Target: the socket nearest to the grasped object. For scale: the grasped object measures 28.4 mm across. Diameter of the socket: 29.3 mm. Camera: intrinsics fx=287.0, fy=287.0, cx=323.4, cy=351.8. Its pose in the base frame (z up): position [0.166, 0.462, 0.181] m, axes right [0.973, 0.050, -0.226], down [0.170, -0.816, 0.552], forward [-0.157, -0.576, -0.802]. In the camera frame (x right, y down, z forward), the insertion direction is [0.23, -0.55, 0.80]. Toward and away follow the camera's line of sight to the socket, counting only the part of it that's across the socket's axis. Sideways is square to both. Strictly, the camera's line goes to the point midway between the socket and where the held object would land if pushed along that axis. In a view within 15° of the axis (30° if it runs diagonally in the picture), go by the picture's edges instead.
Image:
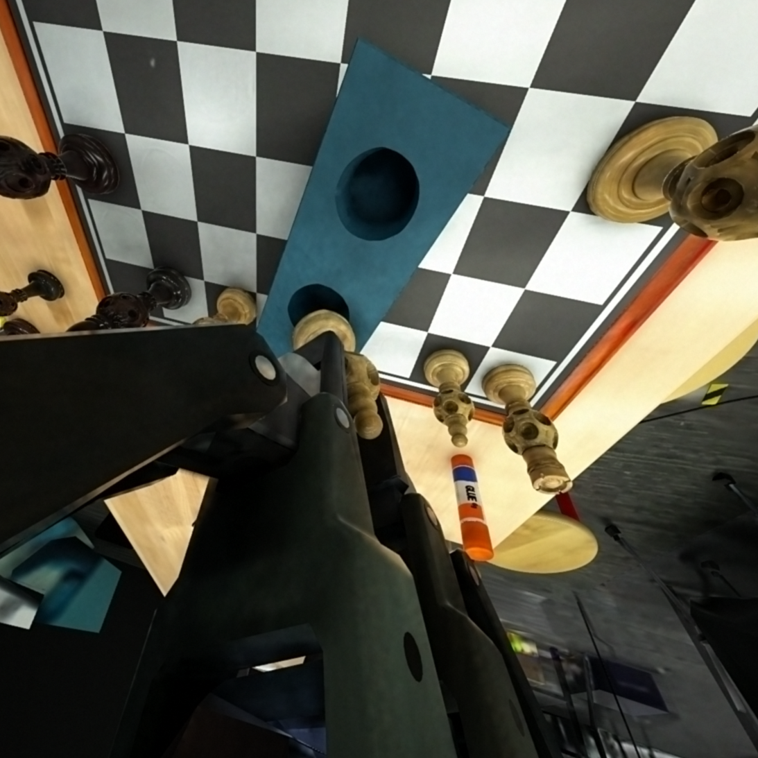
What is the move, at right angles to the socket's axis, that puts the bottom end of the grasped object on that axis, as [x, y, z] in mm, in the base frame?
[-4.2, 8.5, 0.0]

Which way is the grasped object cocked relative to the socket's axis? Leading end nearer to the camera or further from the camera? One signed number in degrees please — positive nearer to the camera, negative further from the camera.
-21

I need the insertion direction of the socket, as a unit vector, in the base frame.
[0.00, 0.00, -1.00]

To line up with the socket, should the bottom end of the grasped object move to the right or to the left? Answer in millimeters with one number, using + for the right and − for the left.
-6.9

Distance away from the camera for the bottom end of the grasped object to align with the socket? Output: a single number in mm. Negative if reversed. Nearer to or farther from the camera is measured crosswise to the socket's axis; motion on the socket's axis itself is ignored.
-6.5

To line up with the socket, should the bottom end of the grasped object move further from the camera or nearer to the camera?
Nearer

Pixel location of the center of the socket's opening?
(318,314)

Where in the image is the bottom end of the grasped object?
(322,339)

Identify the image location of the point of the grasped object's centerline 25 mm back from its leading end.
(333,361)

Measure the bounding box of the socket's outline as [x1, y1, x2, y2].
[287, 284, 349, 341]

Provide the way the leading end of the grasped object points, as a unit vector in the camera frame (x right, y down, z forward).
[-0.18, -0.37, 0.91]

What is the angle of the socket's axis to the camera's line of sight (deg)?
30°

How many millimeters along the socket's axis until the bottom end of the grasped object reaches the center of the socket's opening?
7.6 mm

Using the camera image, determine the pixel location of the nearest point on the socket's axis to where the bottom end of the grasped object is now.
(313,322)

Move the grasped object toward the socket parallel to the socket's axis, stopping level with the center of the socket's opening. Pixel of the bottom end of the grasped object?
(325,331)
